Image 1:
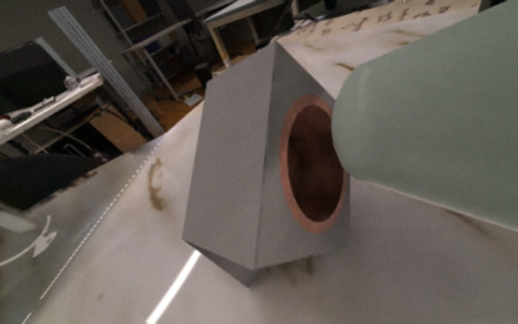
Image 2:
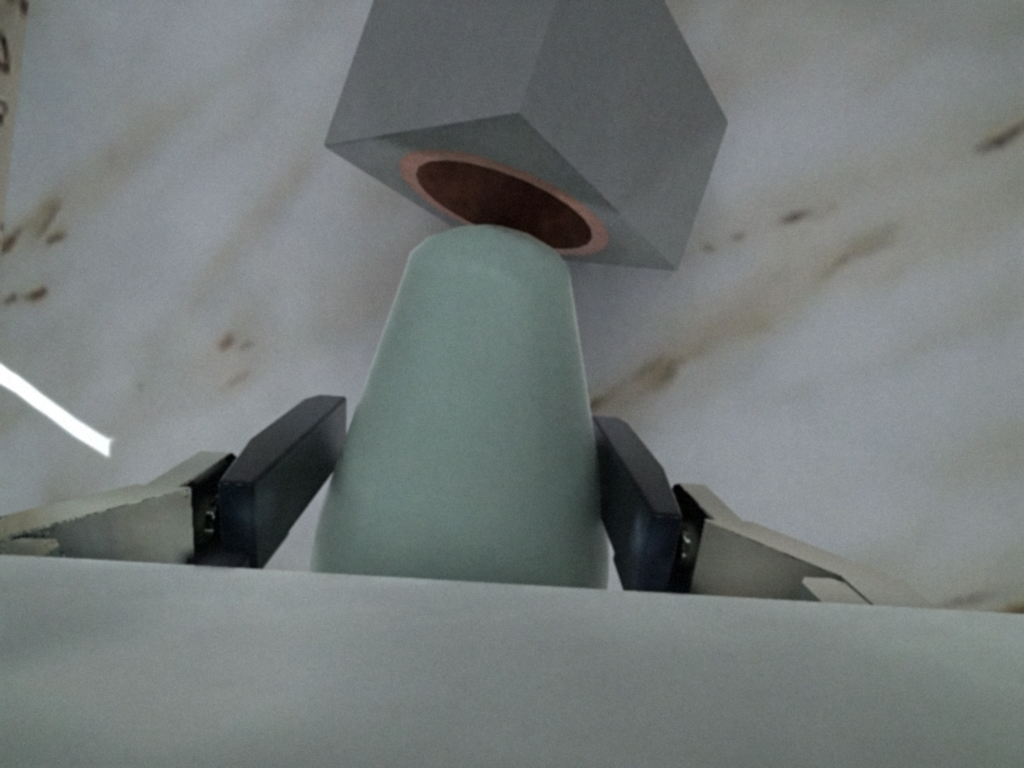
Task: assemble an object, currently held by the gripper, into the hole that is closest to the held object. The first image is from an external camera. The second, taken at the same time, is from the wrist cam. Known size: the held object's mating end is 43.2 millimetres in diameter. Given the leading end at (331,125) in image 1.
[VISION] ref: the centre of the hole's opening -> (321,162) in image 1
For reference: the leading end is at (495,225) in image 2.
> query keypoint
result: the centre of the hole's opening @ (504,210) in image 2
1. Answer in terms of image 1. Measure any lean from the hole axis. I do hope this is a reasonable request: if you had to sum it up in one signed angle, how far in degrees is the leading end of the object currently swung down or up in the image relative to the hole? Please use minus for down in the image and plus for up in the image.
+7°
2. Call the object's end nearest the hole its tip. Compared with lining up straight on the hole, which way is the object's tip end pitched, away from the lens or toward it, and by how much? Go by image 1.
Toward the lens, 18°
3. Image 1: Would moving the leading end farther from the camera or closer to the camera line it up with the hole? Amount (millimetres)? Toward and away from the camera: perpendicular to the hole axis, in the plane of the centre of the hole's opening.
farther, 6.2 mm
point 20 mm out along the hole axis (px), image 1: (380,159)
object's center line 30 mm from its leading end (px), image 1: (450,120)
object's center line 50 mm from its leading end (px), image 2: (473,444)
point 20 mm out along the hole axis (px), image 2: (477,289)
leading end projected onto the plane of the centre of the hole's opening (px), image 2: (507,189)
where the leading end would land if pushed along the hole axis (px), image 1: (309,129)
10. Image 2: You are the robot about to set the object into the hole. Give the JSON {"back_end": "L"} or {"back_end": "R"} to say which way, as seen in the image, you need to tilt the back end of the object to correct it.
{"back_end": "L"}
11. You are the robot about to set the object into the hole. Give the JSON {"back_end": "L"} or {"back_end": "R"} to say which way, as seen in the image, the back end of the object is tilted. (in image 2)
{"back_end": "R"}
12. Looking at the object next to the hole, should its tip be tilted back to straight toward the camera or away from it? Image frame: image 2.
Its tip should be tilted back away from the camera.
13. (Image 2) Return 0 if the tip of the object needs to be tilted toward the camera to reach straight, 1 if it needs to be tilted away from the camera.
1
